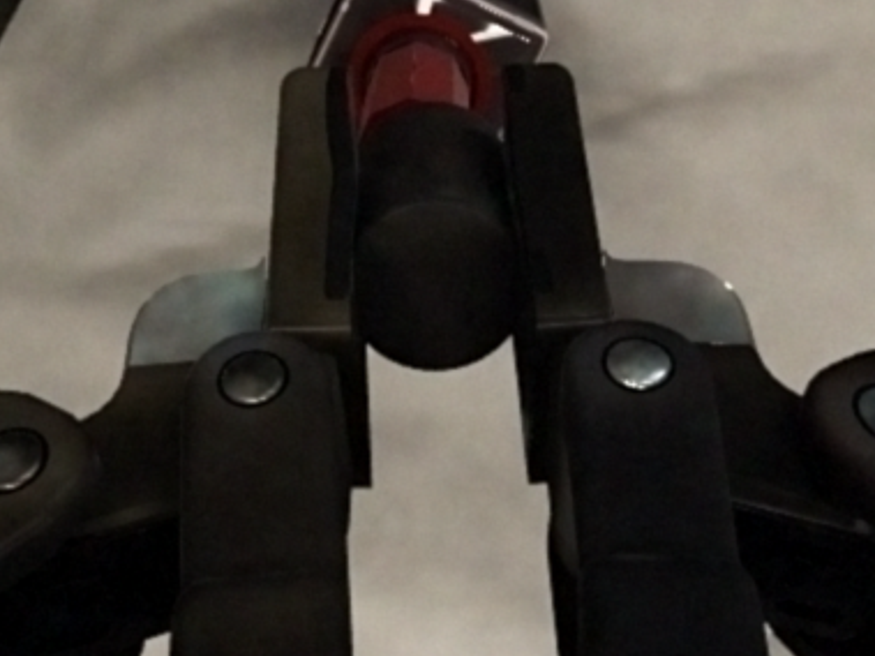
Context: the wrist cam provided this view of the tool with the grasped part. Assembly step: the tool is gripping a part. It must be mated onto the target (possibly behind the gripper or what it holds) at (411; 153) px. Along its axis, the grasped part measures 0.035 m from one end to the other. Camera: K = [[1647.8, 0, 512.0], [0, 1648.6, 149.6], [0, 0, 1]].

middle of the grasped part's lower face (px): [433, 174]
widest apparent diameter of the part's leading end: 154 px
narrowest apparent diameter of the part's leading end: 146 px
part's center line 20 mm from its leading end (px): [434, 233]
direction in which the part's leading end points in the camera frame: [-0.05, -0.27, 0.96]
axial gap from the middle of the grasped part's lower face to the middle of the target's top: 1.7 mm
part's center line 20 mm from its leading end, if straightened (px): [432, 235]
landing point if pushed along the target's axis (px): [433, 170]
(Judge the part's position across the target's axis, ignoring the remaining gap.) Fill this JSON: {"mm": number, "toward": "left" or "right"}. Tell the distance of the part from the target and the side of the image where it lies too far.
{"mm": 2.4, "toward": "right"}
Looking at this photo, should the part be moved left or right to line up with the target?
It should be moved left.
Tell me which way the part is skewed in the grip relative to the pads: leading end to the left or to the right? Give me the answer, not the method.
right
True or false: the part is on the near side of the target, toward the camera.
False
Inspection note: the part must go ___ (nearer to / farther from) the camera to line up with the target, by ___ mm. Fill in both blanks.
Nearer to, 1.8 mm
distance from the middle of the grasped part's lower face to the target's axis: 3.0 mm
